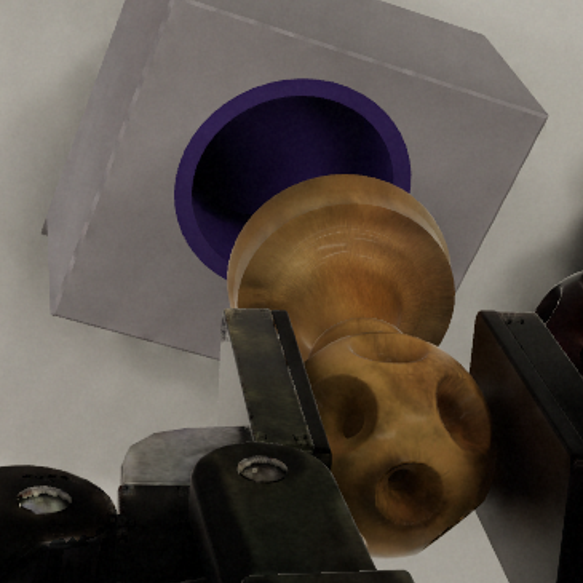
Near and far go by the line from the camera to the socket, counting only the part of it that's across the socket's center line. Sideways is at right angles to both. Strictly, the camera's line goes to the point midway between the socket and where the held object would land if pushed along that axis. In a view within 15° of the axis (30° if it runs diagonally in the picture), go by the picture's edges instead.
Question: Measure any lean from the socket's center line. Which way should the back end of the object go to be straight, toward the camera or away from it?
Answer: Away from the camera, by 5°.
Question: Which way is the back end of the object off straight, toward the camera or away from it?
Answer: Toward the camera, by 5°.
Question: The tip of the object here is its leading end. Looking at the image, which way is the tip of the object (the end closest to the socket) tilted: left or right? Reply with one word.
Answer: right
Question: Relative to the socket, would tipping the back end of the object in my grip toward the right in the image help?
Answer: Yes
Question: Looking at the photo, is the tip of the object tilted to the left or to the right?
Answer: To the right.
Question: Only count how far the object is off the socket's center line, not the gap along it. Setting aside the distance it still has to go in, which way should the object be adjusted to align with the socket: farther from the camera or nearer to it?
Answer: Farther
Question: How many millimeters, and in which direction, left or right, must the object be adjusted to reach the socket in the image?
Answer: 2 mm, left
